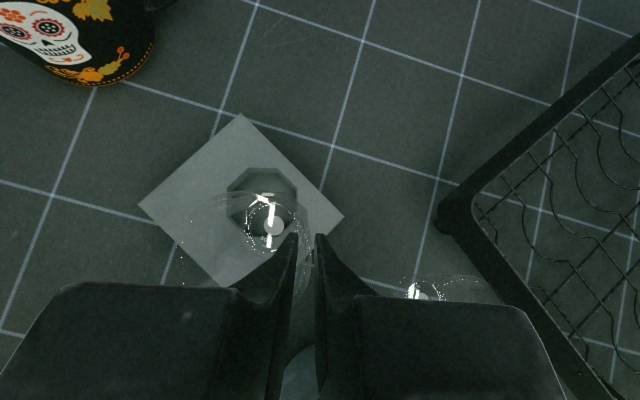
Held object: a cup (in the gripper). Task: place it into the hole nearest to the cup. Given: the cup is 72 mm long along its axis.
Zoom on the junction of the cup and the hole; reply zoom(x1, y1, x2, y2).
zoom(190, 140, 400, 350)
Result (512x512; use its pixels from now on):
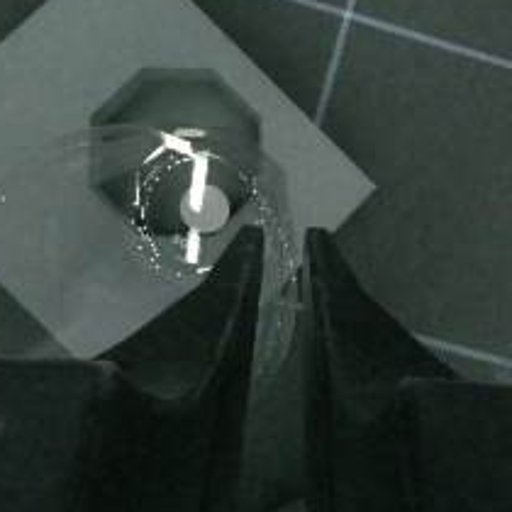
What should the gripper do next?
Tilt the cup's rear end 11° right and 15° up in the image, pivoting on its lower end. Shift the cup 10.5 mm left and 15.7 mm up in the image. Then slide it straight in.
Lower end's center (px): [210, 203]
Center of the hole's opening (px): [176, 151]
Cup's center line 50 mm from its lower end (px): [160, 257]
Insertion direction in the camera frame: [-0.12, 0.09, 0.99]
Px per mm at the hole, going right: 3.4
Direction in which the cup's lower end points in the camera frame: [0.07, -0.16, 0.98]
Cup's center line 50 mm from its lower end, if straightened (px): [204, 199]
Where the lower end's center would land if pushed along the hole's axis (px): [211, 203]
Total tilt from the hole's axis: 18°
